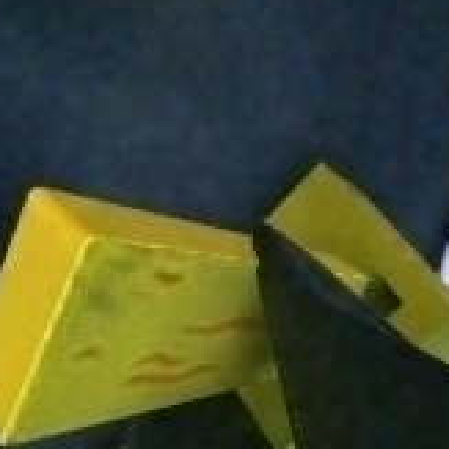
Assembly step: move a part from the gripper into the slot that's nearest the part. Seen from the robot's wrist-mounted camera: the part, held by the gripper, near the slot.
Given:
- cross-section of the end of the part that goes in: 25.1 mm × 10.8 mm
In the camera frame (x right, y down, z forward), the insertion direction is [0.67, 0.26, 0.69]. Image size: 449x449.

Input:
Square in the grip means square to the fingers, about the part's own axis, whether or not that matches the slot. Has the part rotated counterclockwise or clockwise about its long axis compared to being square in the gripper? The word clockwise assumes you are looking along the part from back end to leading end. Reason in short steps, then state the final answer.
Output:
Across its leading end, its midline runs from (295, 356) to (351, 266)
Square in the fingers, that would run from (286, 346) to (362, 275)
So it's rolled about 15° counterclockwise
=> Counterclockwise
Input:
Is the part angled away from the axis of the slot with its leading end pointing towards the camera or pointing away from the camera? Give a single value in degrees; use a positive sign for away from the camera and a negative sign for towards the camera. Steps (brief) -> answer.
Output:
Leading end at (322, 313)
50 mm back along its center line: (181, 316)
If it were straight, that would be at (156, 238)
The difference has a component of 43.9 px towards the camera
At about 4.03 px/mm, that's 43.9 / 4.03 = 10.9 mm
Its back end leans asin(10.9 / 50) = 13° that way, so its leading end points away from the camera
=> 13
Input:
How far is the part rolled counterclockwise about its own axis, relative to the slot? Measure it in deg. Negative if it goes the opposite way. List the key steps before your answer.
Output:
Across its leading end, its midline runs from (295, 356) to (351, 266)
Matched to the slot, that would run from (286, 346) to (362, 275)
So it's rolled about 15° counterclockwise
=> 15
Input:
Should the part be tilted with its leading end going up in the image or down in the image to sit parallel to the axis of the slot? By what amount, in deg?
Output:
Down, 10°
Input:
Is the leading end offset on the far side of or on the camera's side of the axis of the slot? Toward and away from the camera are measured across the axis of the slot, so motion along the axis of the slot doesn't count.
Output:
Far side
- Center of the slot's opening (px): (342, 321)
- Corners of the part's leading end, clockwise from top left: (332, 254), (371, 279), (312, 370), (278, 343)
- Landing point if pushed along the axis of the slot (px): (333, 317)
